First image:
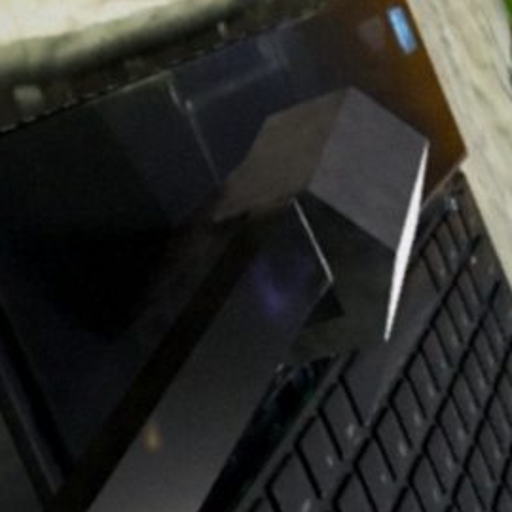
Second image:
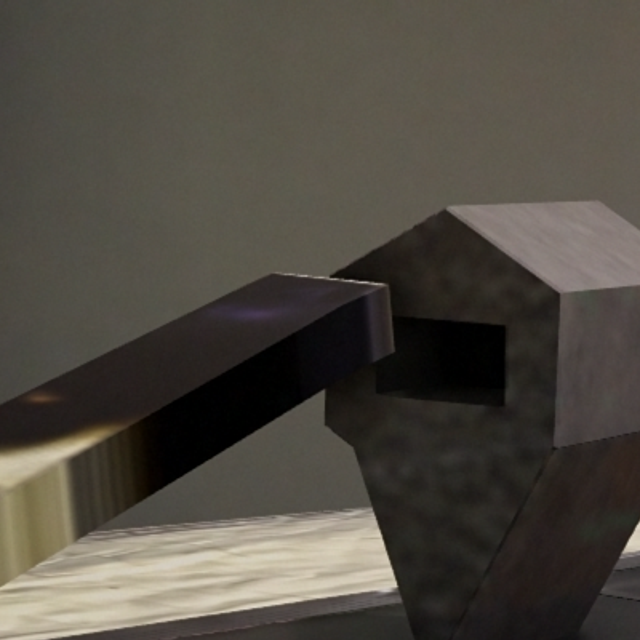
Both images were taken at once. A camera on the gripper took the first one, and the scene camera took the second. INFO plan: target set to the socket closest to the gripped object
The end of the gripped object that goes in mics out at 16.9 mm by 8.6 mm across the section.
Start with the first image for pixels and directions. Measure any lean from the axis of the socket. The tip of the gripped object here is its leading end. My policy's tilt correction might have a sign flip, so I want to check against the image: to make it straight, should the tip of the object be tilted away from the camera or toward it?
The tip should be tilted away from the camera.

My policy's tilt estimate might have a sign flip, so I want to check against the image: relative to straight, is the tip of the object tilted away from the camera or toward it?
The tip is tilted toward the camera.

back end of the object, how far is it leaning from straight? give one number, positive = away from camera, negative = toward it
+9°

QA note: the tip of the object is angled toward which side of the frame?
Right

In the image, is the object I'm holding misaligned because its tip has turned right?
Yes

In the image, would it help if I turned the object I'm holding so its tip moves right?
No

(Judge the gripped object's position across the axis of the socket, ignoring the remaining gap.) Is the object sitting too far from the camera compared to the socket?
No

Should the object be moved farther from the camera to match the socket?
Yes

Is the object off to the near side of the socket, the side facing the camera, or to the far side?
near
